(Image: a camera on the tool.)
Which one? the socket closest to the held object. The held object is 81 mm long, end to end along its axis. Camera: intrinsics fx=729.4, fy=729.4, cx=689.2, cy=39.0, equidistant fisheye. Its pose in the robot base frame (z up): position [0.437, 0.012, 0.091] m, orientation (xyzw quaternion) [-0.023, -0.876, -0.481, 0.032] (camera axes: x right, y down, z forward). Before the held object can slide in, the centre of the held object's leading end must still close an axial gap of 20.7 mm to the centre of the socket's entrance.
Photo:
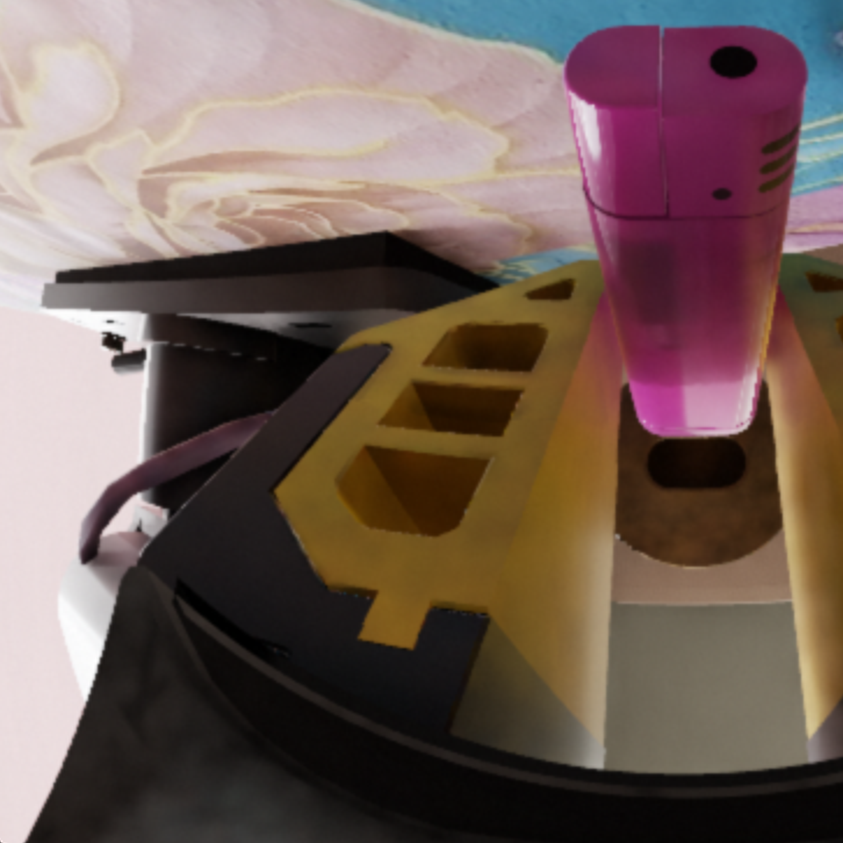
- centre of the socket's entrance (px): (696, 463)
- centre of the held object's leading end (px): (696, 409)
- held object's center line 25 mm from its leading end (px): (693, 351)
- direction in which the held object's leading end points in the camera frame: [0.02, 0.75, 0.66]
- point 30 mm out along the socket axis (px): (696, 466)
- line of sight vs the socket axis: 0.9°
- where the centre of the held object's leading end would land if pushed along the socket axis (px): (696, 415)
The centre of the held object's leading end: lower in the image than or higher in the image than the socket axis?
higher
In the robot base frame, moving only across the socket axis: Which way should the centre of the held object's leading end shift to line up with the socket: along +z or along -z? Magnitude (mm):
10 mm +z
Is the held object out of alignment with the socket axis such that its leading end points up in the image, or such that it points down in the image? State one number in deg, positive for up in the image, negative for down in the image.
-16.0
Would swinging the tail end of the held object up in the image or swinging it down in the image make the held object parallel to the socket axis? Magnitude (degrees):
16.0° down
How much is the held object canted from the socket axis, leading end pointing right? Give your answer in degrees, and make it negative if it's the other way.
0.6
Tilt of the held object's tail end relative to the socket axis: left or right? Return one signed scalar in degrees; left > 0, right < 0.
0.6
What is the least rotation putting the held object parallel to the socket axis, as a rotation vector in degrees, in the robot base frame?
[-16, 0, 1]
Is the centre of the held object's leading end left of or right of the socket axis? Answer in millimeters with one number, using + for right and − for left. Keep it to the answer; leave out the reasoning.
0
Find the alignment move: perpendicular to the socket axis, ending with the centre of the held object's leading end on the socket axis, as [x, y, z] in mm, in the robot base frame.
[0.8, 0.0, 9.8]
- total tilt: 16.0°
